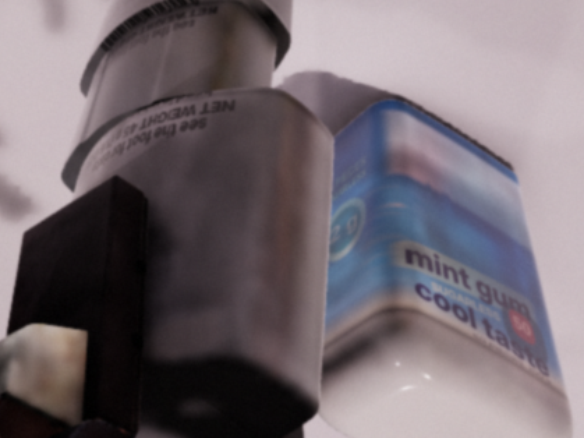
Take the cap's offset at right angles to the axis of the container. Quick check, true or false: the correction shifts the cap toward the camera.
False
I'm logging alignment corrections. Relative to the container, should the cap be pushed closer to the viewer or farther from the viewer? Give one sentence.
It should be pushed farther from the viewer.
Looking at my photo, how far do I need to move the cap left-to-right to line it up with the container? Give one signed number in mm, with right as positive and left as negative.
-7.0 mm
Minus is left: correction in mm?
-7.0 mm
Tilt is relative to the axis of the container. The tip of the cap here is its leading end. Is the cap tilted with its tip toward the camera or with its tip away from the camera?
It's tilted 7° with its tip toward the camera.
